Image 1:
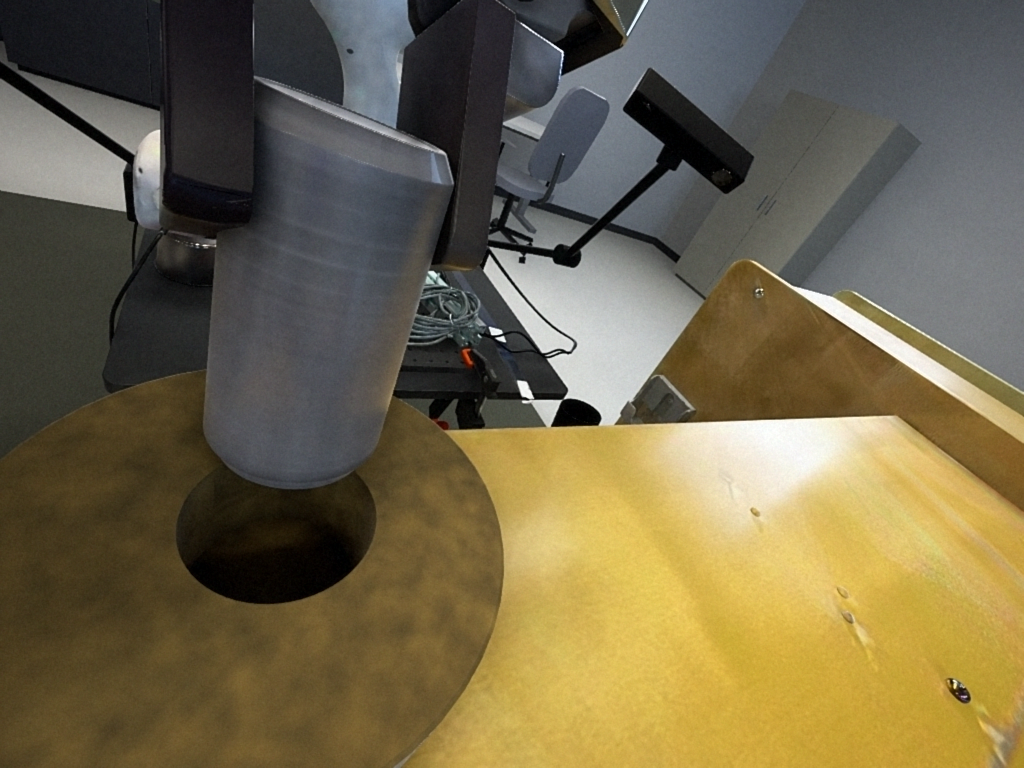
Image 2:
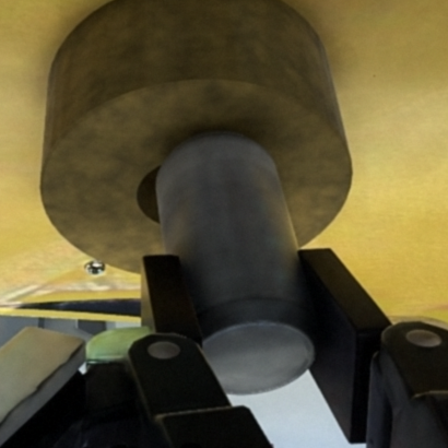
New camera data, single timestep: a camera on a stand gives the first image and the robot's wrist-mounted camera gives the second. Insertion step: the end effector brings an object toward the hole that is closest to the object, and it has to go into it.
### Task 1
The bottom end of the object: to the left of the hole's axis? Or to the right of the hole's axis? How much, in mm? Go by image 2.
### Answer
right, 5.1 mm
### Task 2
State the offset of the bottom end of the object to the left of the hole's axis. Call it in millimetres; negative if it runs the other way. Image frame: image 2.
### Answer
-5.1
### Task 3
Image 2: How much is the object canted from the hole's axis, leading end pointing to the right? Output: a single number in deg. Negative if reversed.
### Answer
-4
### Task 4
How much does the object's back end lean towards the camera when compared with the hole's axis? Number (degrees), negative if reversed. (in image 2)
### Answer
7
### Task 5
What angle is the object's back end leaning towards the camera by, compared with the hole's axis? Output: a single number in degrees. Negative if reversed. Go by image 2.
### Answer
7
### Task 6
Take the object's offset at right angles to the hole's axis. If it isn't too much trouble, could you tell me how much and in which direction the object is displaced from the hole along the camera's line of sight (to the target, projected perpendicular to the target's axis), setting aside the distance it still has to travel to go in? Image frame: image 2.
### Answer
12.3 mm toward the camera
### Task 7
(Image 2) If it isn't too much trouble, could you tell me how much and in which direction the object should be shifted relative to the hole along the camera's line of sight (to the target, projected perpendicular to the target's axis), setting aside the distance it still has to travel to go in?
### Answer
12.3 mm away from the camera
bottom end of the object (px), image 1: [295, 441]
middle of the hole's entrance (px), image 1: [286, 515]
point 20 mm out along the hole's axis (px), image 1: [302, 430]
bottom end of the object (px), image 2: [213, 170]
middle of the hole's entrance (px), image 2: [194, 195]
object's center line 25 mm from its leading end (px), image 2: [229, 248]
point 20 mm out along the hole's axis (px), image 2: [199, 261]
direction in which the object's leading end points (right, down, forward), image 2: [-0.04, -0.69, 0.72]
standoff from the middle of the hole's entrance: 2.9 mm
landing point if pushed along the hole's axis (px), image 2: [212, 160]
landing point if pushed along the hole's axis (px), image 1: [293, 452]
